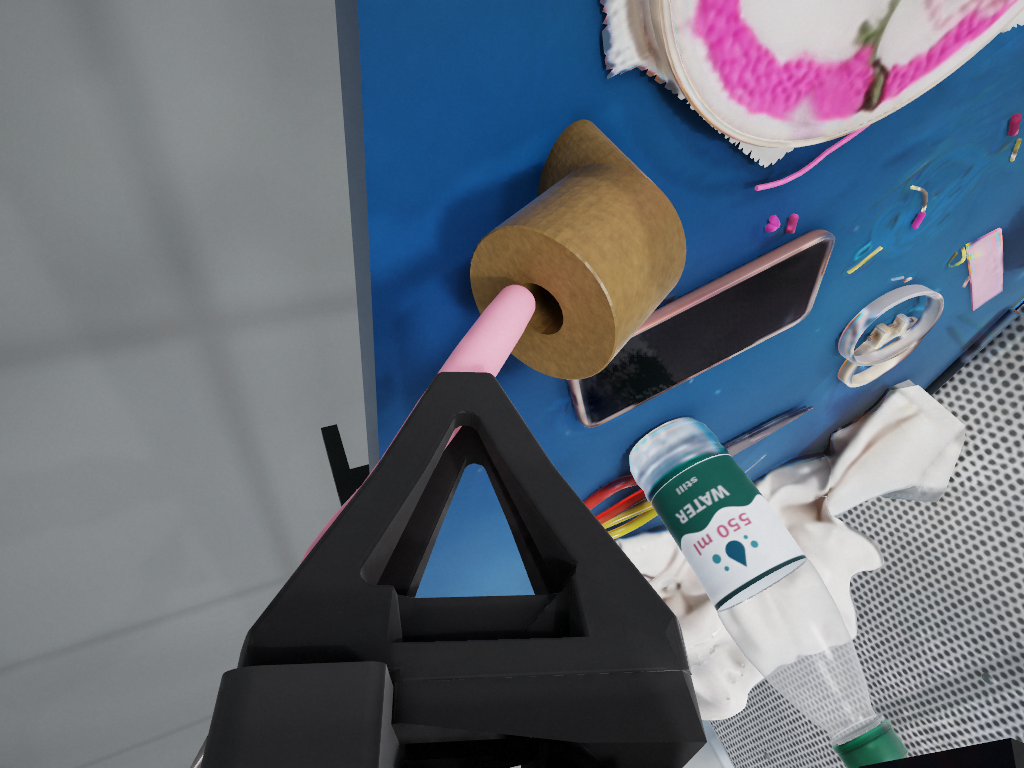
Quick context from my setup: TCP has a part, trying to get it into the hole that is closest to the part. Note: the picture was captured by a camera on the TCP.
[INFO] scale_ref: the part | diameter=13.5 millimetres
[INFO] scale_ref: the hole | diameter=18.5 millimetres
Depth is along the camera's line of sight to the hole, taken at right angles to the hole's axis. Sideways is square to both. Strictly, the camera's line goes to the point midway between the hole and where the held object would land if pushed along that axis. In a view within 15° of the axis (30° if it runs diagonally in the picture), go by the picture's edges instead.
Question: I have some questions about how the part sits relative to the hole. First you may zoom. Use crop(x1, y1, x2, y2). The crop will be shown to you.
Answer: crop(390, 190, 590, 390)
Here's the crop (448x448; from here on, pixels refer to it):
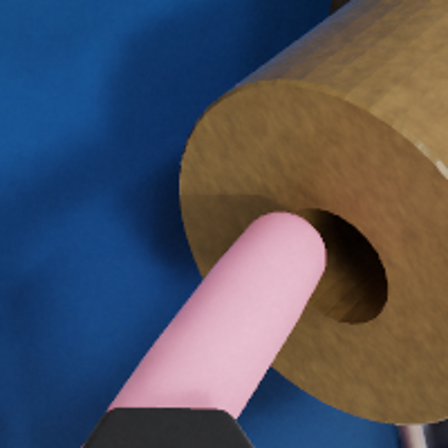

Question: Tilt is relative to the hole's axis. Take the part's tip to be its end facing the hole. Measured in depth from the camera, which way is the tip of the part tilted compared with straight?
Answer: Away from the camera

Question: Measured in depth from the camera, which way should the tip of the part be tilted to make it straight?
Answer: Toward the camera

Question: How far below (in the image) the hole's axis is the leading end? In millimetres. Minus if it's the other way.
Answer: -6.2

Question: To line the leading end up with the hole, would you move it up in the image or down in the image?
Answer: Down

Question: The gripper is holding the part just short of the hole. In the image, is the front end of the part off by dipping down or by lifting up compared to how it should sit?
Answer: up

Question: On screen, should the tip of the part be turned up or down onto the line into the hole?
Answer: down
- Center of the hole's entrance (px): x=331, y=267
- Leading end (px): x=290, y=243
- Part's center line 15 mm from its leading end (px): x=242, y=312
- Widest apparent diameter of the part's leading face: 86 px
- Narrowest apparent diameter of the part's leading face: 61 px
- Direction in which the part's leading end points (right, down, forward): [0.42, -0.68, 0.60]
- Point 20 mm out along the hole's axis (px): x=245, y=347
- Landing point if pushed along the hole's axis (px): x=303, y=231
